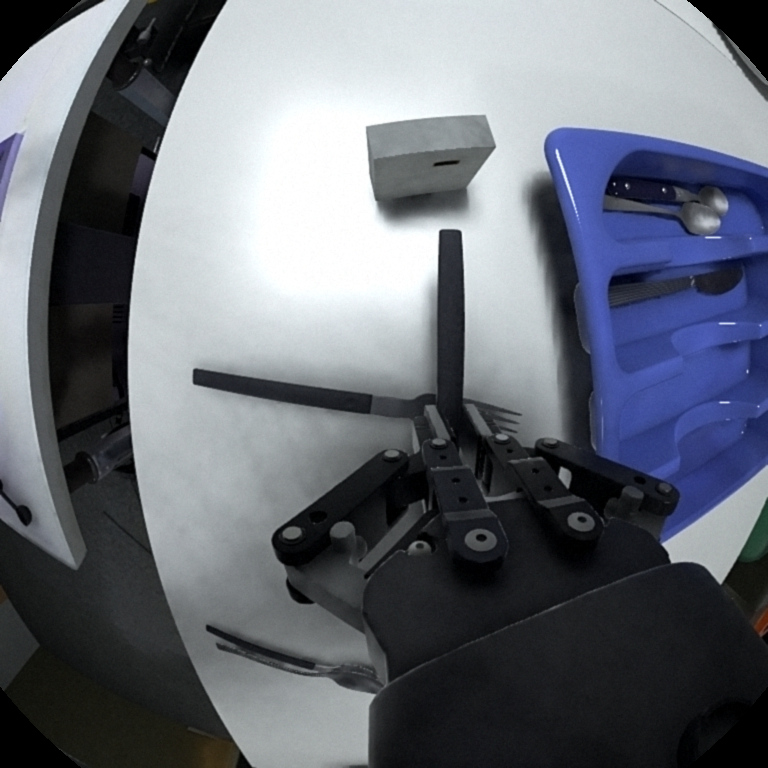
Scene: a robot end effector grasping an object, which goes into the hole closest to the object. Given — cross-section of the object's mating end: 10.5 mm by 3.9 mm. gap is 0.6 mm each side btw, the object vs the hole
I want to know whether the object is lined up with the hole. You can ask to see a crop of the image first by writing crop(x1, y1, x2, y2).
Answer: crop(370, 120, 560, 310)
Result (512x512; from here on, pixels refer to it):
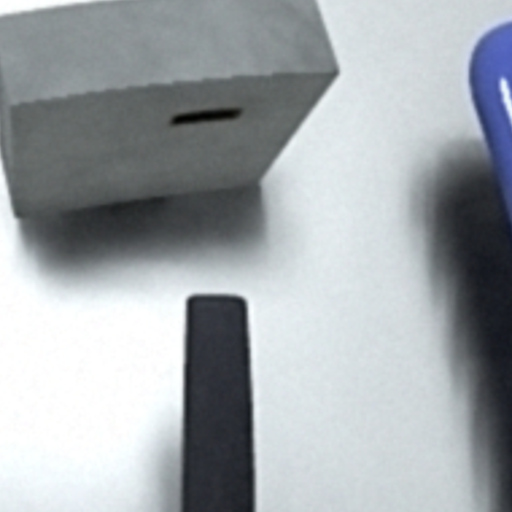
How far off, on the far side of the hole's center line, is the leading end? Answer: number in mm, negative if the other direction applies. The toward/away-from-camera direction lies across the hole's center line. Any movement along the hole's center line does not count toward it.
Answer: -5.3
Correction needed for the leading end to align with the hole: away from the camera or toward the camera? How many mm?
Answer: away, 5.3 mm
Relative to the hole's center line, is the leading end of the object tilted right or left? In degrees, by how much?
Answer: right, 11.5°
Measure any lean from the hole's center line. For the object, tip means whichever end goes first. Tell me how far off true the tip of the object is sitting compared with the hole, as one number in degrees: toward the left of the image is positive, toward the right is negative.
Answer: -11.5°
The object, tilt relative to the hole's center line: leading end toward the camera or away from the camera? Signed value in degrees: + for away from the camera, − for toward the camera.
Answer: -7.2
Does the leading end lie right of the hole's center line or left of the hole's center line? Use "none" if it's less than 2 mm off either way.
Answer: left
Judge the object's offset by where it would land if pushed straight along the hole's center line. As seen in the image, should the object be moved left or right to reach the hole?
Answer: Right
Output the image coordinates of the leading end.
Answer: (216, 294)
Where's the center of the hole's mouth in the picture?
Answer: (206, 116)
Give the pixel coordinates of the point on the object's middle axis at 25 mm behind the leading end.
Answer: (218, 448)
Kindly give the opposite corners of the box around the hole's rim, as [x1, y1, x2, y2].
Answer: [171, 108, 240, 125]
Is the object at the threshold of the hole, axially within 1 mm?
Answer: no
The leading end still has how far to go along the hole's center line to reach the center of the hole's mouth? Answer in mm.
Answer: 32.8 mm
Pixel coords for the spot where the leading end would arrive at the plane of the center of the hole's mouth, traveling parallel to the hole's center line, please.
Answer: (169, 111)
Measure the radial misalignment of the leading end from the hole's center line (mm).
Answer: 7.8 mm
